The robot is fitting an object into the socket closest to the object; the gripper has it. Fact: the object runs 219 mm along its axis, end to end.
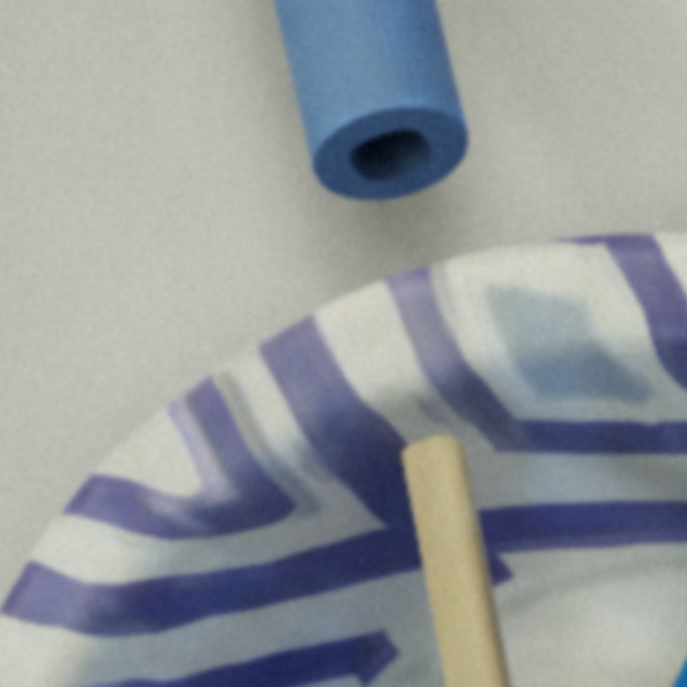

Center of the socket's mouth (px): (391, 155)
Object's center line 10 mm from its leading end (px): (453, 554)
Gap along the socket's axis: 31.1 mm
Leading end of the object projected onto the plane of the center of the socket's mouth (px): (354, 118)

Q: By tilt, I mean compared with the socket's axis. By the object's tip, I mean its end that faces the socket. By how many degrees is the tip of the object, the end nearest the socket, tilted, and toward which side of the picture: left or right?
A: 2° to the right

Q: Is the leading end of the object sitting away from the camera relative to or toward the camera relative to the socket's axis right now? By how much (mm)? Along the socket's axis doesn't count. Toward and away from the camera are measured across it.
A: Toward, 7.1 mm

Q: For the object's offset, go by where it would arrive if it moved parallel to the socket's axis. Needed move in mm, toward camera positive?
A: -7.1 mm

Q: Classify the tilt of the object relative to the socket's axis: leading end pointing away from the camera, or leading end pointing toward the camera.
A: Away
